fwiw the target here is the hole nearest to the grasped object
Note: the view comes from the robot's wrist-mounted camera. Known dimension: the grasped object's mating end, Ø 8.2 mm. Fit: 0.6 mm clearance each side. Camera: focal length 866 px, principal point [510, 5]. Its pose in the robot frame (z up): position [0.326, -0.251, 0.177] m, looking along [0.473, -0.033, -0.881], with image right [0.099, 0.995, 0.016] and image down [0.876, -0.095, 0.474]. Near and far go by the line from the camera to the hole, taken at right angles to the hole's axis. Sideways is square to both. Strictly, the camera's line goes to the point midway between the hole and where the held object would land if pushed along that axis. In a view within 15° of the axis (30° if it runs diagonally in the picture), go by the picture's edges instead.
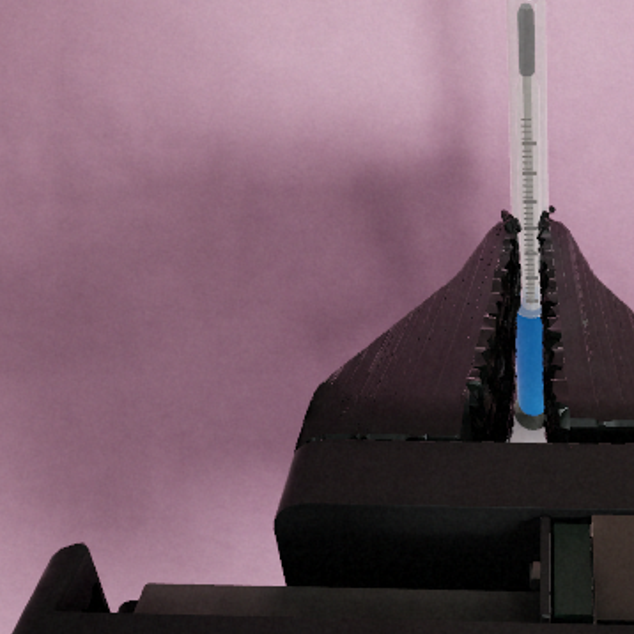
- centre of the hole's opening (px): [531, 410]
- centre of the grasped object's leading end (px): [533, 402]
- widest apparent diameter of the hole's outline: 40 px
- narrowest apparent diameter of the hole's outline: 36 px
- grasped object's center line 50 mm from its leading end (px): [531, 276]
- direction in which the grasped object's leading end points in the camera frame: [0.03, 0.82, 0.58]
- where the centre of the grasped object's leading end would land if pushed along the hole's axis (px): [532, 404]
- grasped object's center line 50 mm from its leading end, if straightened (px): [577, 311]
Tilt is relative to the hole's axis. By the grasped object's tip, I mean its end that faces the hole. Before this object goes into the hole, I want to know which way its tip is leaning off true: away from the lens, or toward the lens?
Toward the lens
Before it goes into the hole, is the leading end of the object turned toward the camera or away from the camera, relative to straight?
toward
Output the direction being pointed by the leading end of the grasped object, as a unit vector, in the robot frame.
[0.99, -0.07, -0.12]
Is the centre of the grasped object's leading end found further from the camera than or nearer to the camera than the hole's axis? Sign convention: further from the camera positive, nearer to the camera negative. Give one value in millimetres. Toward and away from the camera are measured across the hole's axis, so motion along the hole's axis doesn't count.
2
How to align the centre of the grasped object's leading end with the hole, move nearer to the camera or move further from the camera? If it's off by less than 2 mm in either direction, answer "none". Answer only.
none
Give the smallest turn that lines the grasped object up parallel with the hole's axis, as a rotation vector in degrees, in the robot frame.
[-1, 10, -11]
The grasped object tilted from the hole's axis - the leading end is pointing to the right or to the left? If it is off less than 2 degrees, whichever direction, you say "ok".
right
